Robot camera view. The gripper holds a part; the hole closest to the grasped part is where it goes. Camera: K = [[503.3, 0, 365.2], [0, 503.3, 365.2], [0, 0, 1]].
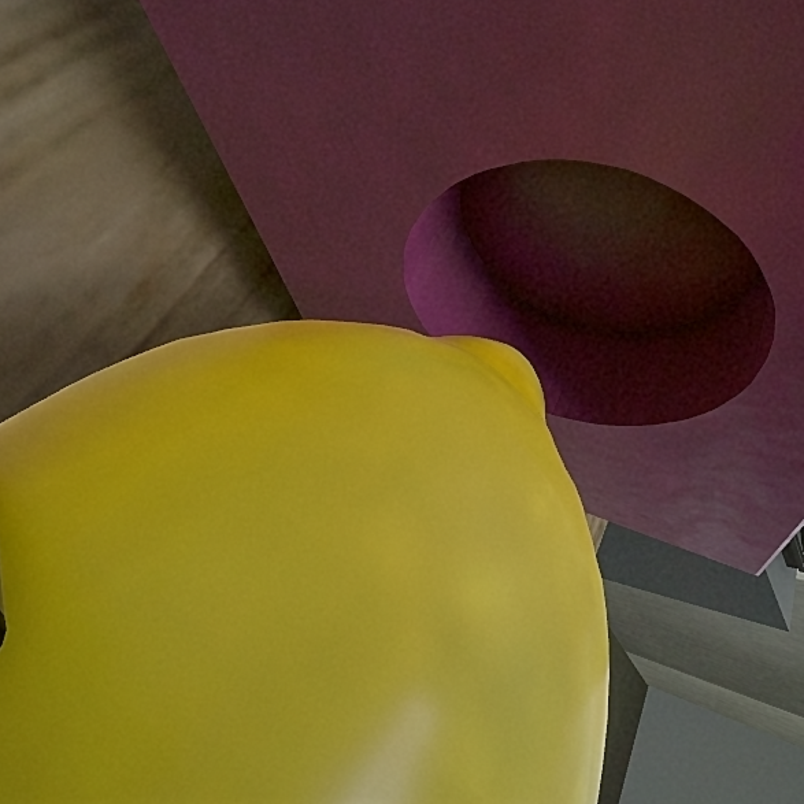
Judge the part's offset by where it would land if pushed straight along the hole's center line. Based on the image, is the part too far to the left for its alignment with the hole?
Yes
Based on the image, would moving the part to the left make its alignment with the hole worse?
Yes
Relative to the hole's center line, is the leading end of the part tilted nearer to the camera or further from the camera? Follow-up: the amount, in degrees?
4° nearer
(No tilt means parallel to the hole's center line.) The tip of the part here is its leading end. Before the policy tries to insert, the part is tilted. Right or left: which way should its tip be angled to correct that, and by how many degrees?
Left, 13 degrees
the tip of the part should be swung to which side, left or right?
left
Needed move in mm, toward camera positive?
-3.4 mm
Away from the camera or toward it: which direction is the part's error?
Toward the camera.
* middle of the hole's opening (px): [555, 319]
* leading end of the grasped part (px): [514, 356]
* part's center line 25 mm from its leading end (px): [369, 521]
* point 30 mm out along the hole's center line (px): [459, 522]
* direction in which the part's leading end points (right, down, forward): [0.67, -0.66, 0.33]
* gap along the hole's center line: 10.6 mm
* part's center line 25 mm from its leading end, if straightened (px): [416, 552]
